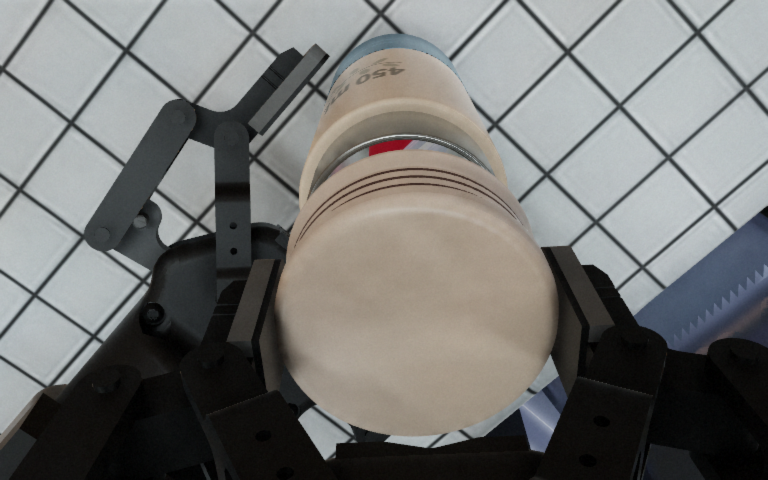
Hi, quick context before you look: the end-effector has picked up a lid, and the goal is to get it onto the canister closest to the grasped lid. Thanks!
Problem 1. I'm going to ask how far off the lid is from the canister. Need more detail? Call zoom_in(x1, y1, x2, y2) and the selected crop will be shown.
zoom_in(270, 80, 620, 430)
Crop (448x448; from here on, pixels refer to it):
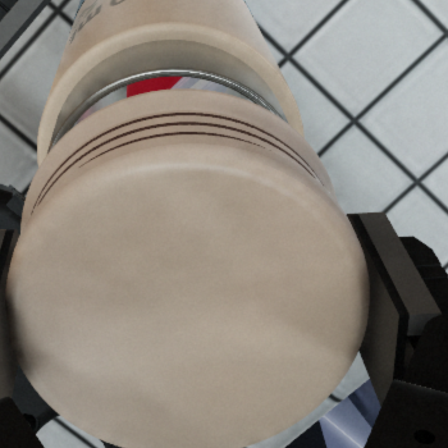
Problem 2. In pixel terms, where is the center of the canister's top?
(173, 197)
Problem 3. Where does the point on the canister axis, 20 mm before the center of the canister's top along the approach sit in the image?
(176, 238)
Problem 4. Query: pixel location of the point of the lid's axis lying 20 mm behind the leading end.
(185, 289)
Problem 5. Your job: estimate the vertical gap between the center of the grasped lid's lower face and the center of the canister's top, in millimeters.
10.6
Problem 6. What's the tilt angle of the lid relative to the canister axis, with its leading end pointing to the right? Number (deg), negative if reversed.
-1
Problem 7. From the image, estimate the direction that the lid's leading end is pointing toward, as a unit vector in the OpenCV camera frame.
[-0.02, -0.45, 0.89]
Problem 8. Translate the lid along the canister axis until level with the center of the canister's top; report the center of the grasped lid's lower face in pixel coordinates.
(178, 216)
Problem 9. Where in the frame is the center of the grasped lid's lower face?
(180, 237)
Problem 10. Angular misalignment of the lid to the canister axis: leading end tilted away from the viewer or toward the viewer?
Toward
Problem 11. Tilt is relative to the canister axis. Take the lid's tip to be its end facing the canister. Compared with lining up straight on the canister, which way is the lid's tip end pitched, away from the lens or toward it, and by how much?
Toward the lens, 3°
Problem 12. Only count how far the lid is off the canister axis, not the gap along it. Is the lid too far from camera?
Yes
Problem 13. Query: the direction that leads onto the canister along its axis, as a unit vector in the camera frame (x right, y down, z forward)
[0.00, -0.40, 0.92]
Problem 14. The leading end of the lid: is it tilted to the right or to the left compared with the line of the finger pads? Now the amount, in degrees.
0°
